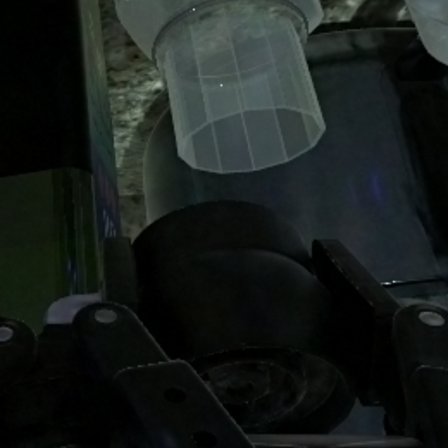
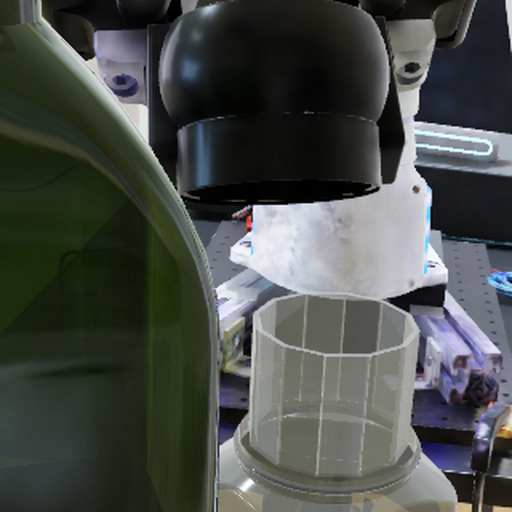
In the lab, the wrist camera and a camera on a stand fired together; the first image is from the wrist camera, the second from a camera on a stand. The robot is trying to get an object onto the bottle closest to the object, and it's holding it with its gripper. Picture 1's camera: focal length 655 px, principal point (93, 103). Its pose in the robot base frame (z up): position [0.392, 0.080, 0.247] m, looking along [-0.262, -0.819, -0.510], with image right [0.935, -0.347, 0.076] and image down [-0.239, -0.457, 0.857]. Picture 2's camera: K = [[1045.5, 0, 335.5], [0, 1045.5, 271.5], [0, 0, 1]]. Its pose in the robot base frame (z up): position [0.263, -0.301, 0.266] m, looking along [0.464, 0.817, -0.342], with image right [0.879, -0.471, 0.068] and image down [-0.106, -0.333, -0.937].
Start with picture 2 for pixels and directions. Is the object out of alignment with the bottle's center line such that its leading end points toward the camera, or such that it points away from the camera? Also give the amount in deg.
toward, 23 degrees
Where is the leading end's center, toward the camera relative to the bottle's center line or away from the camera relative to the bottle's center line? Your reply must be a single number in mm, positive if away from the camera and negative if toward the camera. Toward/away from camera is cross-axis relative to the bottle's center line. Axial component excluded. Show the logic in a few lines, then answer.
Picture 2: leading end at (280, 194), bottle at (336, 321)
Picture 1: leading end at (214, 264), bottle at (250, 142)
Let g be the gap along the axis, d the offset away from picture 2's camera, and s the offset to the right in picture 2
s ≈ -15.3 mm
In picture 2 it looks 28.6 mm out along the axis: 0.92 g + 0.39 d + 0.01 s = 28.6
In picture 1 it looks 29.2 mm out along the axis: 0.9 g - 0.39 d + 0.18 s = 29.2
Solving: g = 33.4 mm, d = -5.0 mm
=> -5.0
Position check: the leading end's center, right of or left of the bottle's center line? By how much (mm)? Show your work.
Leading end at (280, 194), bottle at (336, 321)
Gap along the axis ≈ 33.2 mm
Pushed straight on, it lands at (273, 325)
Its miss has a component of 62.5 px left
Scale that way ≈ 4.08 px/mm
Offset = 62.5 / 4.08 = 15.3 mm
=> left, 15.3 mm
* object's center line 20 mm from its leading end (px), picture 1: (228, 330)
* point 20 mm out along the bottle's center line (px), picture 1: (265, 208)
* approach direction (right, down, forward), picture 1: [-0.08, -0.86, 0.51]
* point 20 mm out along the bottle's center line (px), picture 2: (341, 245)
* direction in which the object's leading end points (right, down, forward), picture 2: [0.05, 1.00, -0.04]
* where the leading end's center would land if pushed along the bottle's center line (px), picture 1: (194, 150)
